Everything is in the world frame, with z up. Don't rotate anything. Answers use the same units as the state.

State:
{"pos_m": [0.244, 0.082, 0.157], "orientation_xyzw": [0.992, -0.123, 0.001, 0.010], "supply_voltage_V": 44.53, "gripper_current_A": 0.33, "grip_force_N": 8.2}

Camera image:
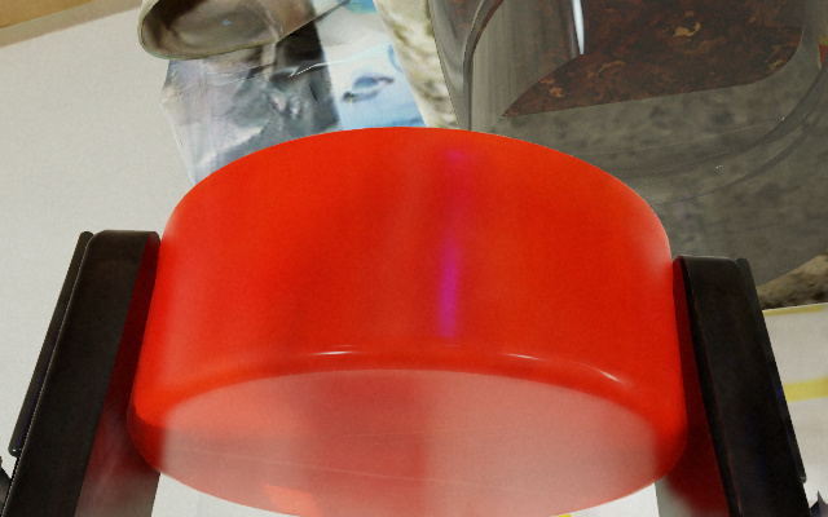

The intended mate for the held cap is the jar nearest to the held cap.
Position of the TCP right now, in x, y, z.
[0.244, 0.082, 0.157]
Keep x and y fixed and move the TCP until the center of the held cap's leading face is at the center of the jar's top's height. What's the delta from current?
[0.000, 0.000, -0.014]
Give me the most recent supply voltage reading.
44.53 V
